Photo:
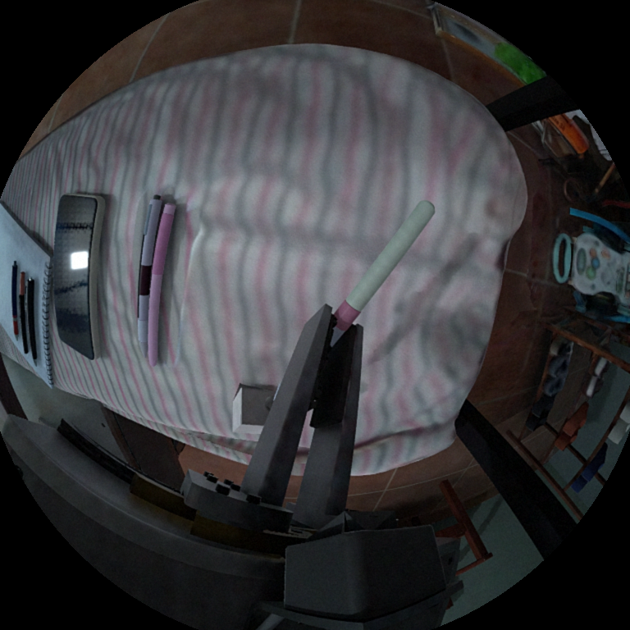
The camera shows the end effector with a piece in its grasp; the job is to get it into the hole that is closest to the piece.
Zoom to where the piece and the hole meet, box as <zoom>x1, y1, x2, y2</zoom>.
<zoom>230, 340, 330, 440</zoom>
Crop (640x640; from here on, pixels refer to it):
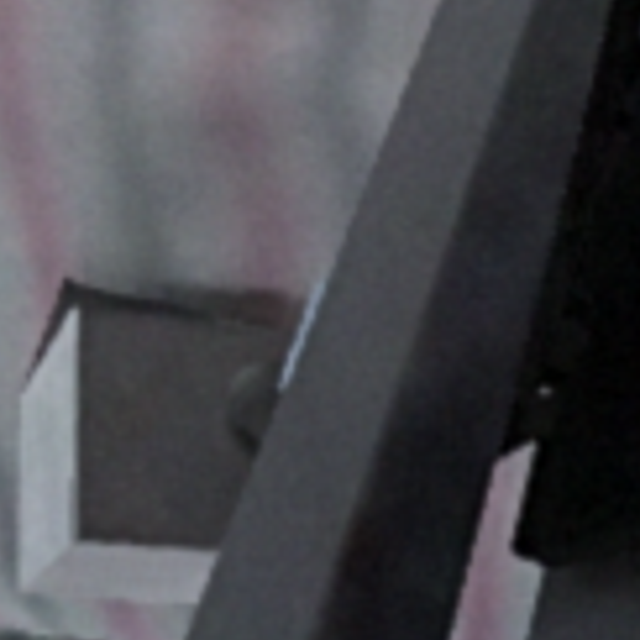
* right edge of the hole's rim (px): (332,424)
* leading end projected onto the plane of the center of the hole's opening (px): (253,425)
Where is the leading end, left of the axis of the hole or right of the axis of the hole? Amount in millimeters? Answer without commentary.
2.6 mm left
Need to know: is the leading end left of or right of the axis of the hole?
left
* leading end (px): (294,390)
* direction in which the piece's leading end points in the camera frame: [-0.55, 0.75, 0.35]
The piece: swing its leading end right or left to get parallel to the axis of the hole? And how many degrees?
Unclear from this view: probably between 9 deg left and 27 deg right. A closer look or another angle would help.
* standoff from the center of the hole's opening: 13.2 mm
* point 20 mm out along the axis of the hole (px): (346,358)
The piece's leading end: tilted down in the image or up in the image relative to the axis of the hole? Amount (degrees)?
Unclear from this view: somewhere between 2 deg up and 34 deg down. I'd look again from closer, or from another side.
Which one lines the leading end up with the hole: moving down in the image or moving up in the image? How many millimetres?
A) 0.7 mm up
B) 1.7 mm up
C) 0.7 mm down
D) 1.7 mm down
B
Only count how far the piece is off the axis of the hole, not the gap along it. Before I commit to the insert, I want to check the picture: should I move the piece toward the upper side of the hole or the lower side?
Move it toward the upper side in the picture.
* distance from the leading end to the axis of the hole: 3.1 mm
